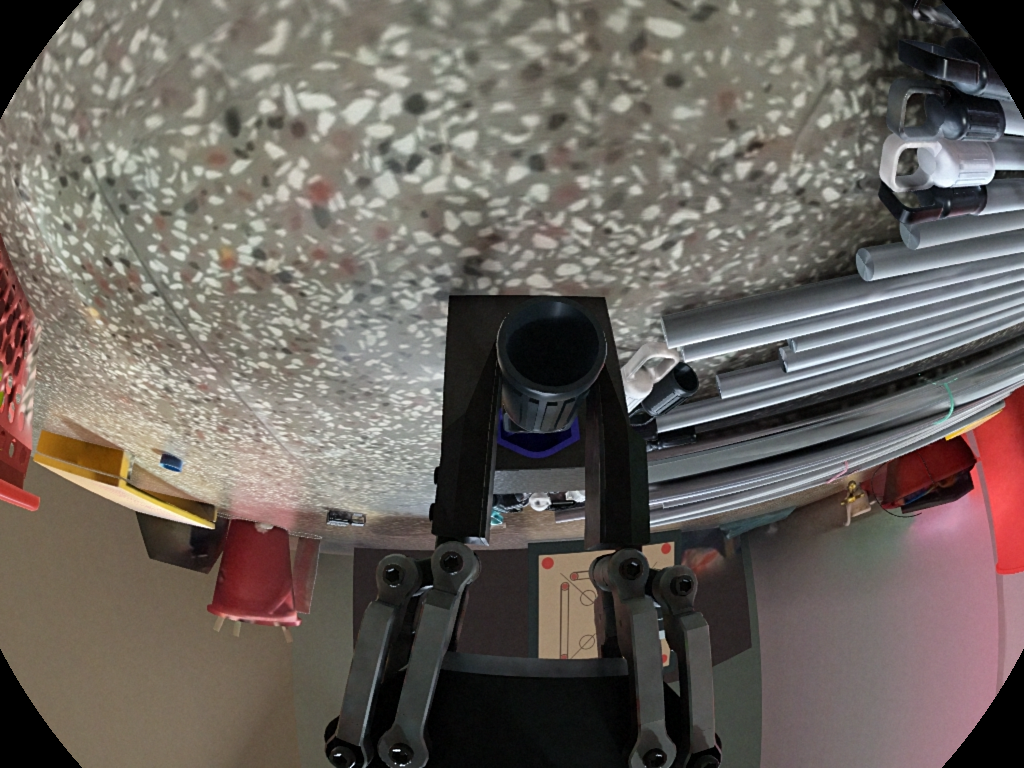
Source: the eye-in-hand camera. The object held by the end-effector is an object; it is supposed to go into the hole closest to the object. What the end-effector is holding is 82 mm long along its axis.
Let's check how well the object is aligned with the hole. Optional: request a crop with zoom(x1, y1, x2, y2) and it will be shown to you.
zoom(420, 190, 730, 500)
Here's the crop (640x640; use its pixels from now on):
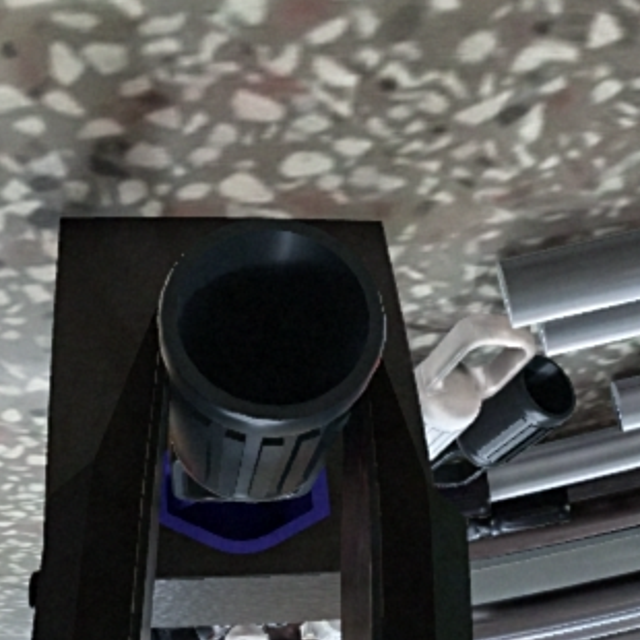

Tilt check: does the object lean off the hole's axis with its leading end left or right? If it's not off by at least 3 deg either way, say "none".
none
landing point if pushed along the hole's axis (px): (236, 488)

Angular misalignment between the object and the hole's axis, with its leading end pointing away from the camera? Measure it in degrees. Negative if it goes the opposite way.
9.7

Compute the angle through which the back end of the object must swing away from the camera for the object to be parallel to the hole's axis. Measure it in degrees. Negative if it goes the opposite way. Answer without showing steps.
9.7
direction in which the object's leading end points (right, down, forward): [0.01, 0.33, 0.94]
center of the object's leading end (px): (238, 479)
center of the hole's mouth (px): (239, 487)

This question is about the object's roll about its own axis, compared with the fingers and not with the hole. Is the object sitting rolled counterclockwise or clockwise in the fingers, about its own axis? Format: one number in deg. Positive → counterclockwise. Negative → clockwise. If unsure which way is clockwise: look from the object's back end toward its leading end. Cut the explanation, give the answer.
4.4

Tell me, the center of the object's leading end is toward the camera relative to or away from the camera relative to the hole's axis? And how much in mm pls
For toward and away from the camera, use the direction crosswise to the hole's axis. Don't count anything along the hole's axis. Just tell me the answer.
0.4 mm toward
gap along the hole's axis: 4.8 mm
